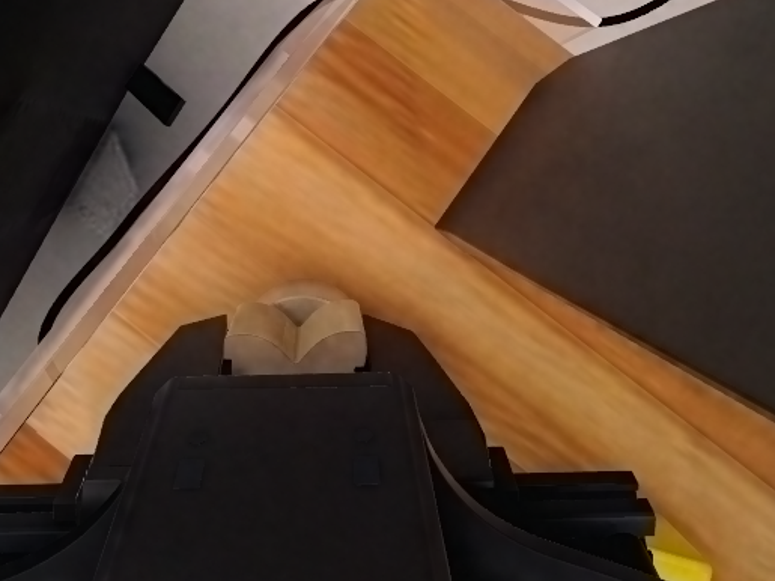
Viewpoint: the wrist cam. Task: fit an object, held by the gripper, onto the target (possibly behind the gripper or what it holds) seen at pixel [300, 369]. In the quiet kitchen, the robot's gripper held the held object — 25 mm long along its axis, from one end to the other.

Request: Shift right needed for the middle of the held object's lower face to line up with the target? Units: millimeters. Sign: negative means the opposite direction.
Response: 0
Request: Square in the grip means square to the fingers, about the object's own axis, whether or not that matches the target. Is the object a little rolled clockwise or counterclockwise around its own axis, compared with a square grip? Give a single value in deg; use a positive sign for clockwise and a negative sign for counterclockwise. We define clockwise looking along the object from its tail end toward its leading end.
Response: -1
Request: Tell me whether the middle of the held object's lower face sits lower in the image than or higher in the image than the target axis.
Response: higher
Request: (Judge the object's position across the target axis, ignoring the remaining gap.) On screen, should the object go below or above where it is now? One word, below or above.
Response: below
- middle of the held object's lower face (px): [299, 363]
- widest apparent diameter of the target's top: 149 px
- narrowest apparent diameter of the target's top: 142 px
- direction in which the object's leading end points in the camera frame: [-0.04, 0.06, 1.00]
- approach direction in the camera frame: [-0.04, 0.12, 0.99]
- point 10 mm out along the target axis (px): [299, 380]
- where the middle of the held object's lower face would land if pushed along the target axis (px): [299, 359]
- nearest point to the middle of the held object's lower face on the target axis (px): [300, 373]
